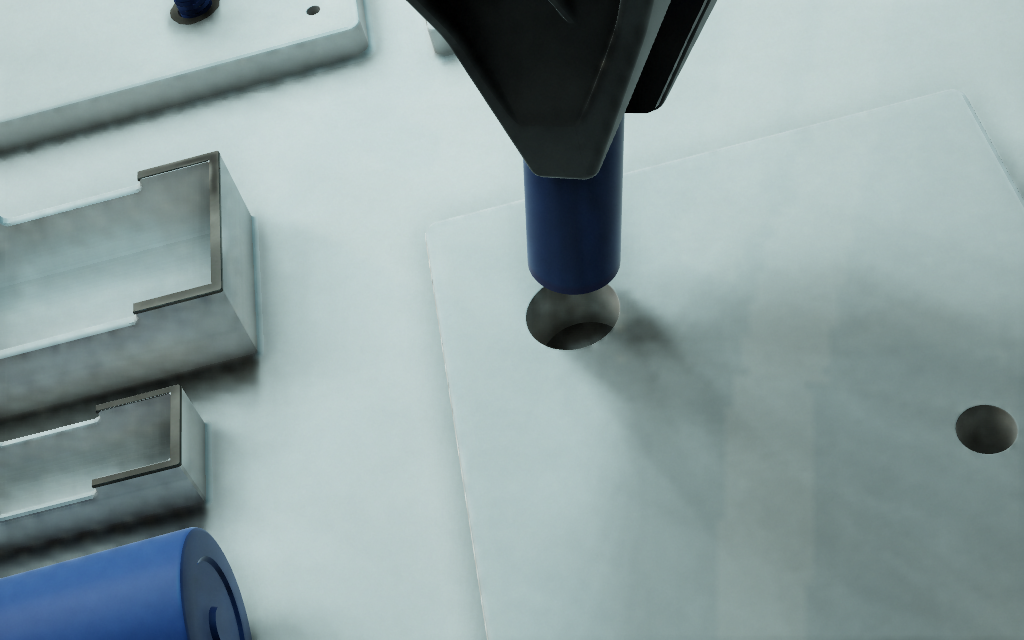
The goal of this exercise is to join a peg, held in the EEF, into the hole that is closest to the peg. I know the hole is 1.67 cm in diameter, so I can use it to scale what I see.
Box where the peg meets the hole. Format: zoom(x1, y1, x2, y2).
zoom(480, 160, 720, 400)
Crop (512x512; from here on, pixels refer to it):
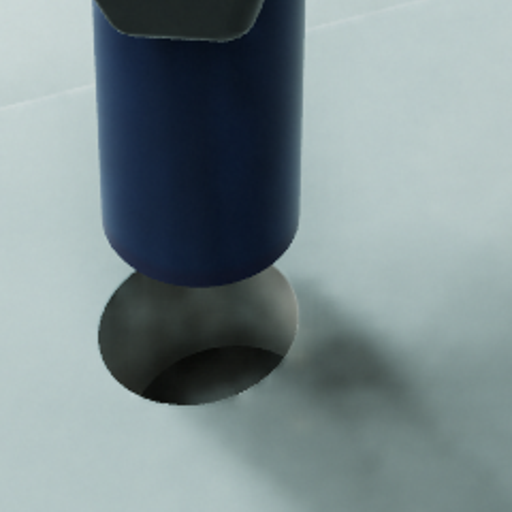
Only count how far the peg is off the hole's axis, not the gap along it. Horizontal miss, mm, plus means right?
2.5 mm
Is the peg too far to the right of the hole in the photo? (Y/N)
Y
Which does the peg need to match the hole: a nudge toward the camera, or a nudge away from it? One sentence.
It needs a nudge toward the camera.
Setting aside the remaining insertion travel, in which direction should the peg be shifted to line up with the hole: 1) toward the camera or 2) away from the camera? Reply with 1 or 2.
1
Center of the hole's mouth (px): (197, 323)
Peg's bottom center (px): (200, 217)
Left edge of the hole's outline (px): (100, 349)
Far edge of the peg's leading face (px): (181, 146)
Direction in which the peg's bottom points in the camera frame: [0.04, 0.65, 0.76]
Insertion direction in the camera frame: [0.20, 0.62, 0.76]
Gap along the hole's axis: 11.1 mm
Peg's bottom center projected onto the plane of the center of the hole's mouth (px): (223, 303)
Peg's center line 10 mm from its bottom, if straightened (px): (178, 134)
